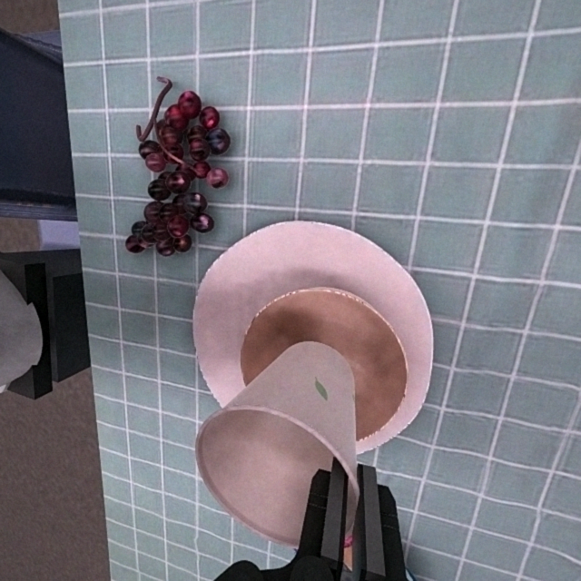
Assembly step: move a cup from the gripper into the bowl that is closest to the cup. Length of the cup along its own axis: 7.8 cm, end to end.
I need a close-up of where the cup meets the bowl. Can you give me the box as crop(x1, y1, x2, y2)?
crop(170, 261, 490, 581)
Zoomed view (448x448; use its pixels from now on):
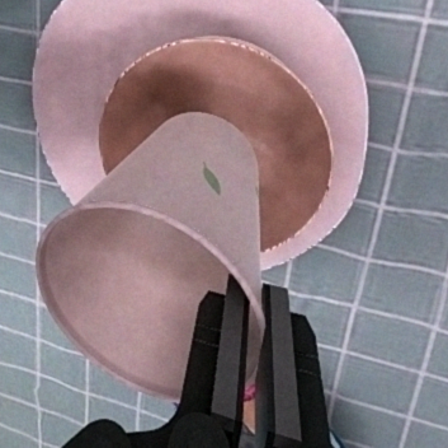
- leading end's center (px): [203, 159]
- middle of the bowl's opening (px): [207, 154]
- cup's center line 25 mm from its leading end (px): [189, 193]
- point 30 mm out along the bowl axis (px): [196, 188]
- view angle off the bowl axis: 29.1°
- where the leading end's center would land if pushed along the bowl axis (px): [205, 152]
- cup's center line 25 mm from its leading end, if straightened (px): [194, 189]

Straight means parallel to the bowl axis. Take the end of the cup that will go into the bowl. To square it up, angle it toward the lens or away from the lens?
Away from the lens

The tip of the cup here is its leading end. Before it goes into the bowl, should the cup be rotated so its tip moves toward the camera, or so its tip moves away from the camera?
It should be rotated so its tip moves away from the camera.

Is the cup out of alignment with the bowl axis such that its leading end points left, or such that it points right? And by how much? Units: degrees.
3.4° right

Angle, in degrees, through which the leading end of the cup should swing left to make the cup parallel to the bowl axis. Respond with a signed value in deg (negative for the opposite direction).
3.4

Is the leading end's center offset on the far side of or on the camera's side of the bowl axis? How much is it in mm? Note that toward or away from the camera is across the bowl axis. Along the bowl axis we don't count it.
0.5 mm to the camera's side
